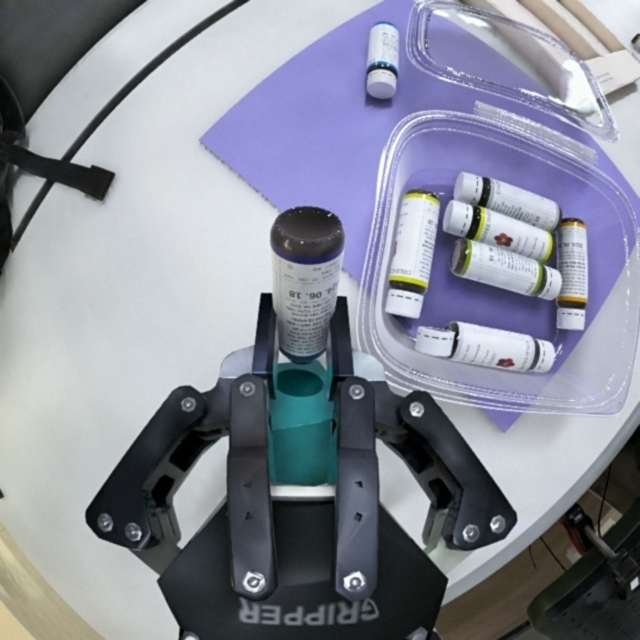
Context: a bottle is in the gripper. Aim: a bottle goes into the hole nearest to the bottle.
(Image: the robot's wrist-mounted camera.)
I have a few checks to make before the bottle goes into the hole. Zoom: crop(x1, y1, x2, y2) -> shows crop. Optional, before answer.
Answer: crop(160, 140, 500, 480)
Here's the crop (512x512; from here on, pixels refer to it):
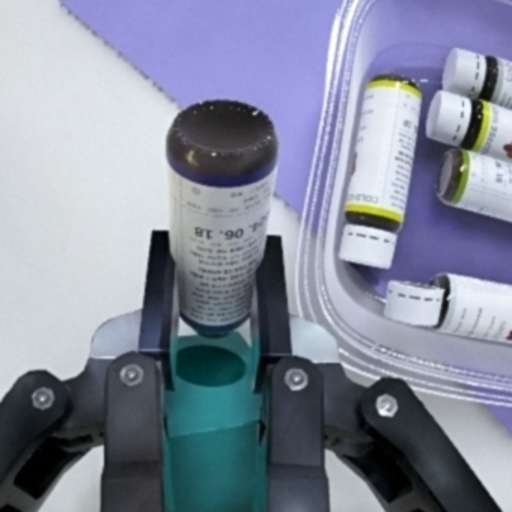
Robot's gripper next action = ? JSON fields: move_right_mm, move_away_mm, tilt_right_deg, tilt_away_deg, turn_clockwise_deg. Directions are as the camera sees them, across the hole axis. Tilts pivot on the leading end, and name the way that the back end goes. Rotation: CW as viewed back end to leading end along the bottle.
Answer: {"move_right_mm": -0.2, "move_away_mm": 2.0, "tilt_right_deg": 2, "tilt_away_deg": 29, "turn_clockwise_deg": 0}
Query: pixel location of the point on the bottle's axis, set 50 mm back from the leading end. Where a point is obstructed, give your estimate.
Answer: (219, 196)
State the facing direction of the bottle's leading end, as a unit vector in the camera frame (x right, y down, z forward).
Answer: [-0.07, 0.63, 0.77]
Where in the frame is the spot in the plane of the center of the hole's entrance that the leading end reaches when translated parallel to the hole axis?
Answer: (208, 367)
